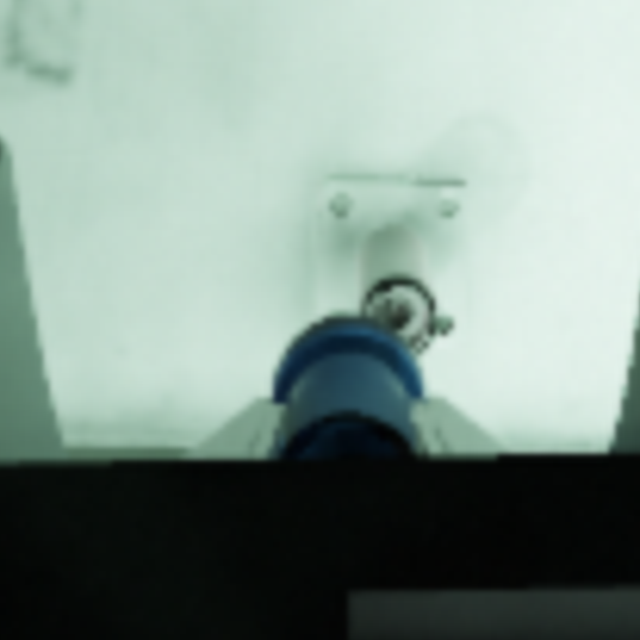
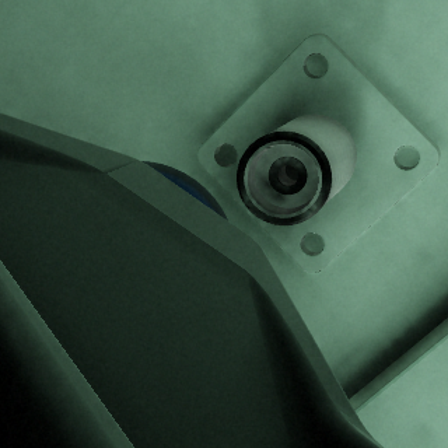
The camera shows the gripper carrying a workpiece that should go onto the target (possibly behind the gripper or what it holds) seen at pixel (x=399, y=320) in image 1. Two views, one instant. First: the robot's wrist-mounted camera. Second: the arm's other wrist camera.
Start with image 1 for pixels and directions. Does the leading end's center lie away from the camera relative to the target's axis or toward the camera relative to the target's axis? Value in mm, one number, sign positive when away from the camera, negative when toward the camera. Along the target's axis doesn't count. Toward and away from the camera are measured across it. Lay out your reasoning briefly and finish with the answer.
Image 1: leading end at [348, 390], target at [399, 320]
Image 2: leading end at [143, 251], target at [282, 179]
Let g be the gap along the axis, d the offset away from image 1's camera, and s the offset to the right in image 1
s ≈ -5.6 mm
In image 1 it looks 4.8 mm out along the axis: 0.38 g + 0.92 d + 0.03 s = 4.8
In image 2 it looks -1.9 mm across the axis (down is positive): 0.96 d - 0.27 s = -1.9
Solving: g = 21.7 mm, d = -3.6 mm
=> -3.6

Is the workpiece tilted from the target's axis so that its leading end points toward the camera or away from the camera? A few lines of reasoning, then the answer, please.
Leading end at [348, 390]
10 mm back along its center line: [348, 459]
If it were straight, that would be at [351, 447]
The difference has a component of 11.7 px away from the camera
At about 12.77 px/mm, that's 11.7 / 12.77 = 0.9 mm
Its back end leans asin(0.9 / 10) = 5° that way, so its leading end points toward the camera
=> toward

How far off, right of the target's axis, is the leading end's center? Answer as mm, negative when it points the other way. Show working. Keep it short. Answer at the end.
Leading end at [348, 390], target at [399, 320]
Gap along the axis ≈ 21.4 mm
Pushed straight on, it lands at [343, 292]
Its miss has a component of 52.6 px left
Scale that way ≈ 9.4 px/mm
Offset = 52.6 / 9.4 = 5.6 mm
=> -5.6
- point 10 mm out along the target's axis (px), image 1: [404, 365]
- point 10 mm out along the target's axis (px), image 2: [257, 198]
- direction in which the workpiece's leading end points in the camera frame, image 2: [0.34, -0.33, 0.88]
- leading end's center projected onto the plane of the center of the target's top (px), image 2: [214, 204]
